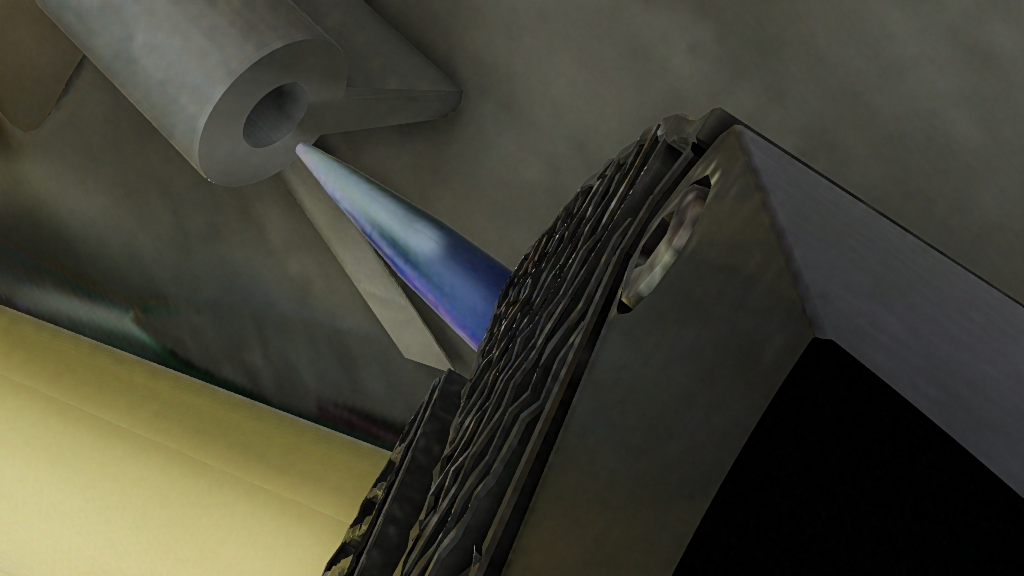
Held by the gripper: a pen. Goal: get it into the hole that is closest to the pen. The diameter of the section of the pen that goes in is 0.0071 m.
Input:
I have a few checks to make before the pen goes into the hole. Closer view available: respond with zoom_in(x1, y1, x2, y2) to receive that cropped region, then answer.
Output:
zoom_in(0, 0, 450, 450)
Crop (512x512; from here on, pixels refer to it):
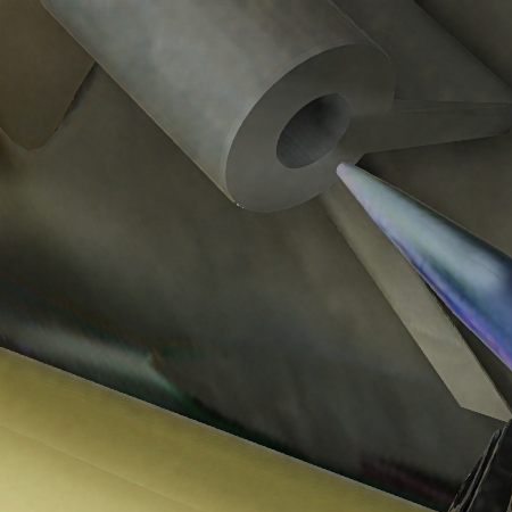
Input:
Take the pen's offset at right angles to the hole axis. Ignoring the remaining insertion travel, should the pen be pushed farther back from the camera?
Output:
Yes.
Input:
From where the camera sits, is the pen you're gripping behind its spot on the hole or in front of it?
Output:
In front
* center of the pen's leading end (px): (340,166)
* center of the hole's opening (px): (314,131)
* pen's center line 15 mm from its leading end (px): (461,268)
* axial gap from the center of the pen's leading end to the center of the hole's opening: 6 mm
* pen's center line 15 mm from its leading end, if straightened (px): (452,275)
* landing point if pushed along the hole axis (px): (296,122)
